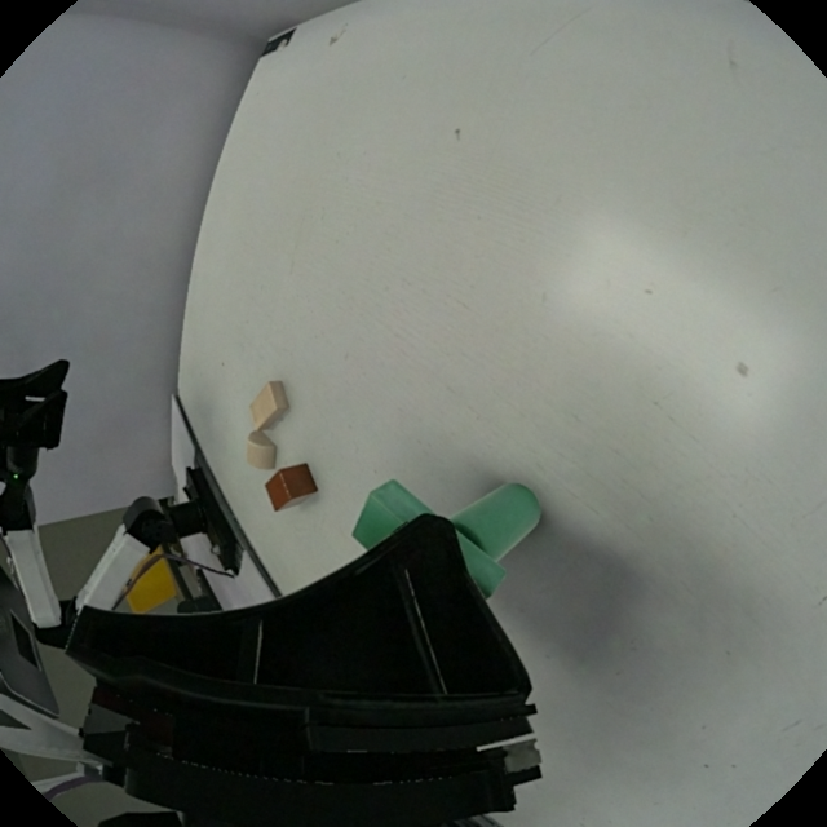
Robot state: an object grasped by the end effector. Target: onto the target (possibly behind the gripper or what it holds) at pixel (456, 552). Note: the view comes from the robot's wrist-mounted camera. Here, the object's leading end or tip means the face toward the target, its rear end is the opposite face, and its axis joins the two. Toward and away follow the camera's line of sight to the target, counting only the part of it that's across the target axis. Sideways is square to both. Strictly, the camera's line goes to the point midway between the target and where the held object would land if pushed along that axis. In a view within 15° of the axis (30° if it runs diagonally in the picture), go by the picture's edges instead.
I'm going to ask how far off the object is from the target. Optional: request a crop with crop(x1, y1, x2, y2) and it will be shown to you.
crop(320, 420, 520, 620)
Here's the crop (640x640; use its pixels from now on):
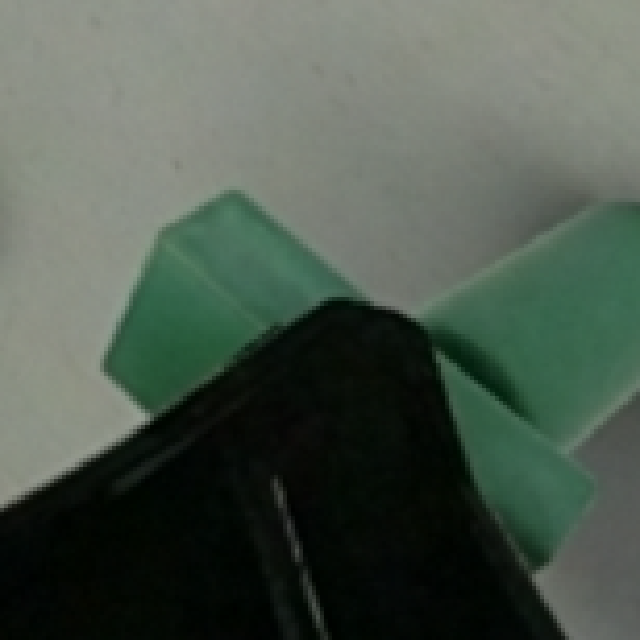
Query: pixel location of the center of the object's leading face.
(368, 397)
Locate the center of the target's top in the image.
(436, 423)
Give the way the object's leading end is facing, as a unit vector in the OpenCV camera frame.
[0.57, -0.24, 0.79]
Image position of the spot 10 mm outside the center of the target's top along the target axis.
(392, 453)
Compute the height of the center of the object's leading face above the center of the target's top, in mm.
9.5 mm
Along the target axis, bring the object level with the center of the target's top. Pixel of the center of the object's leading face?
(411, 371)
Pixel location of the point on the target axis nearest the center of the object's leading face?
(394, 452)
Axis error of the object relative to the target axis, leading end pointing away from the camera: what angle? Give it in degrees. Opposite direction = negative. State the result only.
0
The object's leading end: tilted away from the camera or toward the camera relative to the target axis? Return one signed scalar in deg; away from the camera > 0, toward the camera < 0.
0
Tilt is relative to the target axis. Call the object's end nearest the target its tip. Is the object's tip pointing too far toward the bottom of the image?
No
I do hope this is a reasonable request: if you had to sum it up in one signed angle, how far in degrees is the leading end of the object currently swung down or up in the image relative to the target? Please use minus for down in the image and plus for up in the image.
+8°
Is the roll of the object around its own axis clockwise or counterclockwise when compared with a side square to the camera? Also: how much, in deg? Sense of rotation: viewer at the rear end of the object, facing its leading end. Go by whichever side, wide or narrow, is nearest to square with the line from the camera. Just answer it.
Counterclockwise, 8°
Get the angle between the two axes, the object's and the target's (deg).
8°
